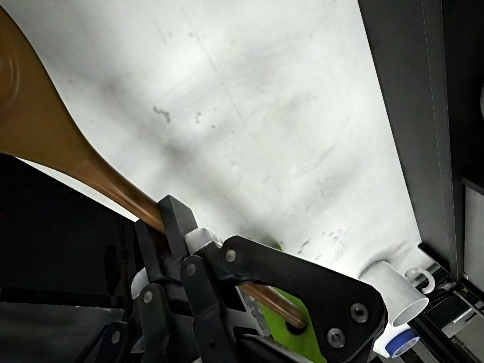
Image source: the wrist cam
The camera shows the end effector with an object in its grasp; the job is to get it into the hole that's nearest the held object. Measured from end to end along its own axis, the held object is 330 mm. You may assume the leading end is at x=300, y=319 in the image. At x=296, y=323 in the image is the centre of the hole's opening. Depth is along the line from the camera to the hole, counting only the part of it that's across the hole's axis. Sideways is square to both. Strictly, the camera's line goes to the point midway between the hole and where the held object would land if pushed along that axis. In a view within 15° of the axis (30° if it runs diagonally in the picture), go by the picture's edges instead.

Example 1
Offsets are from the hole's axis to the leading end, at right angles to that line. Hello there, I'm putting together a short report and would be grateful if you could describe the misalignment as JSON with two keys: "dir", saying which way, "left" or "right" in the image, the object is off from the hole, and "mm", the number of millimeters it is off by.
{"dir": "right", "mm": 5.1}

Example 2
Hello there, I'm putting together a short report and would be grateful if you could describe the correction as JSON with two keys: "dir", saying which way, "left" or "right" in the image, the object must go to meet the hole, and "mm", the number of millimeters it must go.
{"dir": "left", "mm": 5.1}

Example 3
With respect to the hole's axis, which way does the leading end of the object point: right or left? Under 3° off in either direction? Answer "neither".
right

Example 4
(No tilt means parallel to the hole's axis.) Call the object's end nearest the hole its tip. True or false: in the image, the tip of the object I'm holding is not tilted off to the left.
True

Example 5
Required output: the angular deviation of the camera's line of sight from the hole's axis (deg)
21°

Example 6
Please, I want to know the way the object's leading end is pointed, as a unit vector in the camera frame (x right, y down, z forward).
[0.50, 0.58, 0.64]

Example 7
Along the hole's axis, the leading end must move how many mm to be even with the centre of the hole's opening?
4.4 mm

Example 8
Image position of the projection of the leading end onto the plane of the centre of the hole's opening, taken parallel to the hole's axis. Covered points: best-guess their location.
x=300, y=321
